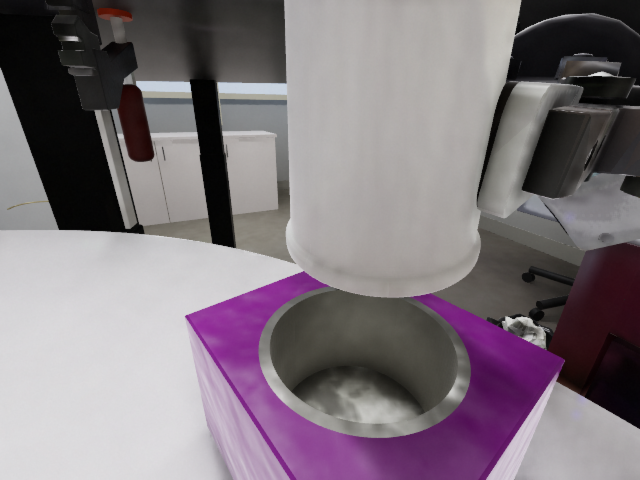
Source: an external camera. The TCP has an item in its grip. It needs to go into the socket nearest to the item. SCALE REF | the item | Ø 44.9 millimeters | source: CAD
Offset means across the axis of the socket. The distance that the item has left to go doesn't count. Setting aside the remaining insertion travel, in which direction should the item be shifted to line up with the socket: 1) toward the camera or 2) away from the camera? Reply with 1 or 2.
1

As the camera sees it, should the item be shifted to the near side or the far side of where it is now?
the near side

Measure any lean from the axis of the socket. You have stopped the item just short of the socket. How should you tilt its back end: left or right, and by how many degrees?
Right, 2°

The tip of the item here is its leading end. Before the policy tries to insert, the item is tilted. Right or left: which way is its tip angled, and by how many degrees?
Right, 2 degrees

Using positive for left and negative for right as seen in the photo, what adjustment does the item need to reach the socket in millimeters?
+2 mm

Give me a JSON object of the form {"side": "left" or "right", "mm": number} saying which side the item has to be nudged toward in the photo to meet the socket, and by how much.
{"side": "left", "mm": 2}

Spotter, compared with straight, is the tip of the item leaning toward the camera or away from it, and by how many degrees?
Away from the camera, 10°

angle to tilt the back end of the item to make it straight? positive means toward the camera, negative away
-10°

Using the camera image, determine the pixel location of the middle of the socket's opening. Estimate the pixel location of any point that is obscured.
x=360, y=338

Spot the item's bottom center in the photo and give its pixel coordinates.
x=377, y=238

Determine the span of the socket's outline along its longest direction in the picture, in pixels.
189 px

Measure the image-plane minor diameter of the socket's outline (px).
131 px

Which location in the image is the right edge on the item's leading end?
x=475, y=244

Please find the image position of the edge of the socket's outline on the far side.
x=365, y=290

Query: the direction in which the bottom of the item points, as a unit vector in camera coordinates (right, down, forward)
[0.05, 0.84, 0.54]

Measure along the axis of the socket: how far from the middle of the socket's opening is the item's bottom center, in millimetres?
29 mm

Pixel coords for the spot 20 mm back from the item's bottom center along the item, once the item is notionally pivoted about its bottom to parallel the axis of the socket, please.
x=385, y=155

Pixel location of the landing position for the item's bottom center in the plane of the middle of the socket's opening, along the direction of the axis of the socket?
x=369, y=330

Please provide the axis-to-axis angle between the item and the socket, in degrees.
10 degrees
